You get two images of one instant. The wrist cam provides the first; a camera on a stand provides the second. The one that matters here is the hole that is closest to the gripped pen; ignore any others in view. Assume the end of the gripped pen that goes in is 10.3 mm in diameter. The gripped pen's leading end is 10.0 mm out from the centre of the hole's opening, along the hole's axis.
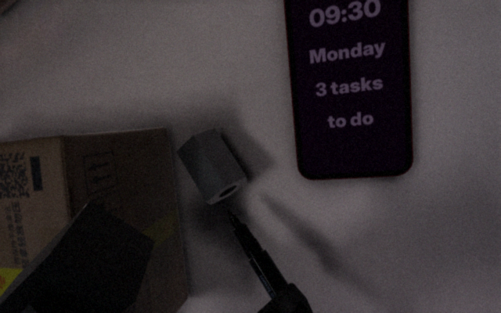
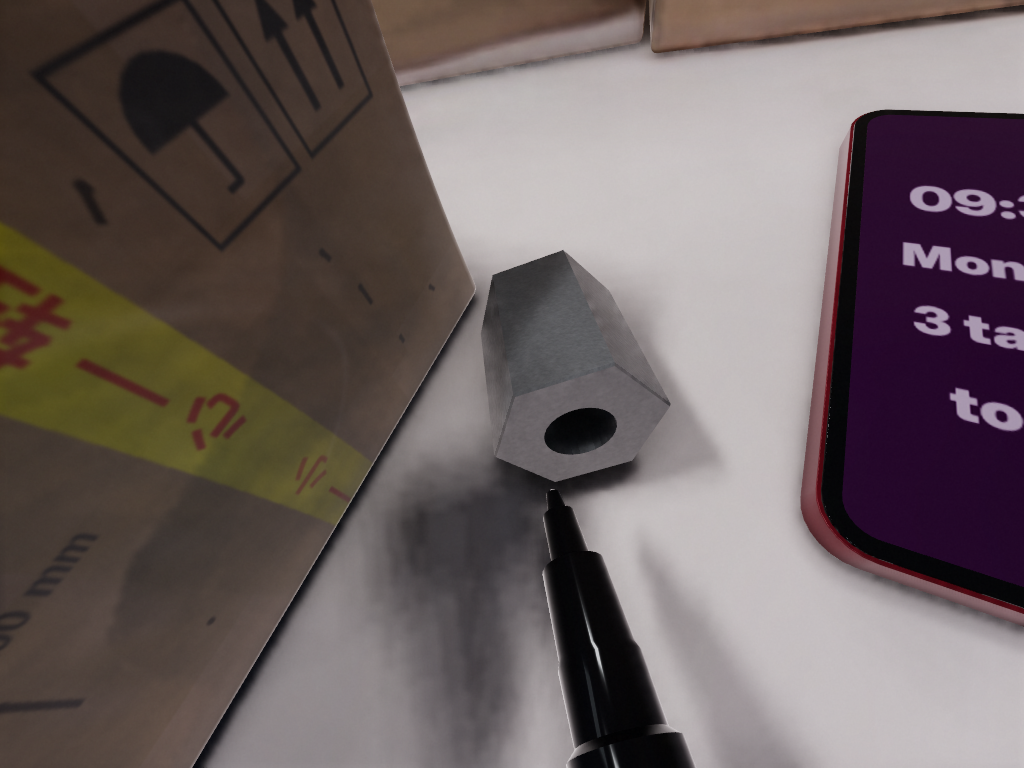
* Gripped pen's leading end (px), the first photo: (227, 209)
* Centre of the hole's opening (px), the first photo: (227, 191)
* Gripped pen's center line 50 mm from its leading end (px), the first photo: (268, 273)
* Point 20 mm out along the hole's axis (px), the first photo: (243, 215)
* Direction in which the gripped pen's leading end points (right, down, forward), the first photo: [-0.55, -0.76, 0.34]
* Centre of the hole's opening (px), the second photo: (580, 432)
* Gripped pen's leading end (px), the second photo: (551, 489)
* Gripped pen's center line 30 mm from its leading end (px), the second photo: (605, 679)
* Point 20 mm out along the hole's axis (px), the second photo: (609, 527)
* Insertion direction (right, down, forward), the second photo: [-0.12, -0.70, 0.70]
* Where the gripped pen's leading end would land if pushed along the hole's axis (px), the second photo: (541, 445)
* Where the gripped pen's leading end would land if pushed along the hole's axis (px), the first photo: (220, 197)
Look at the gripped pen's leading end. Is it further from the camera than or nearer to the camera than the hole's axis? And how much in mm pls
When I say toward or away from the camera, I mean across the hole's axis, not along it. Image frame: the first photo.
Further, 4.7 mm
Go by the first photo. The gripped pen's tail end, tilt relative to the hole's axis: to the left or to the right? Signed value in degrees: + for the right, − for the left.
1
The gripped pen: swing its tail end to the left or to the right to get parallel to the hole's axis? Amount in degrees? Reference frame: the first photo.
Left, 1°
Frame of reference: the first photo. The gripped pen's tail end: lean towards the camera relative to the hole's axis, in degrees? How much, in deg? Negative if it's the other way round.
5
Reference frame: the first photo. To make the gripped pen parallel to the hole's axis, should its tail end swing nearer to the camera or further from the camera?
Further
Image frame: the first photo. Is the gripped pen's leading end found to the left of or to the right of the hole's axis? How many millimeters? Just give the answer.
Left, 6.8 mm
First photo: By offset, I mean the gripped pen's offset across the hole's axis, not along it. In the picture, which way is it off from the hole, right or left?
left
